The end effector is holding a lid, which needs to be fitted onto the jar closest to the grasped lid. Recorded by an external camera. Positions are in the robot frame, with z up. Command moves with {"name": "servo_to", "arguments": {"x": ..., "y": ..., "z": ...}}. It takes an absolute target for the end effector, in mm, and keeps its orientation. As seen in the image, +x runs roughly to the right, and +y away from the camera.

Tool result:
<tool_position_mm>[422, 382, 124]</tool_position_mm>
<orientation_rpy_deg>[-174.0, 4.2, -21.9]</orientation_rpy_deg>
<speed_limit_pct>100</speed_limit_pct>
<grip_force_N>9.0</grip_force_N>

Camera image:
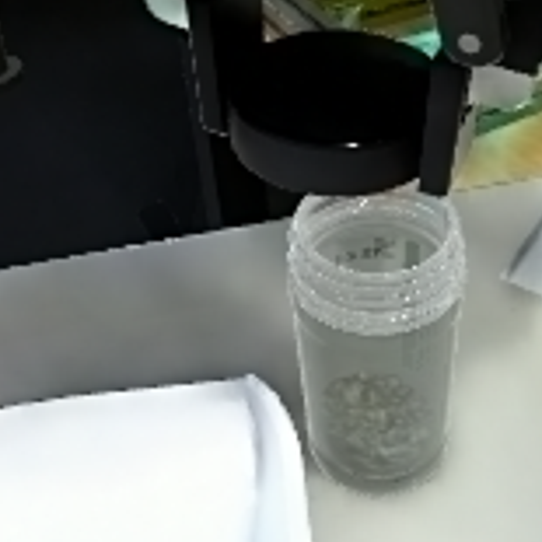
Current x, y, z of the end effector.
[422, 382, 124]
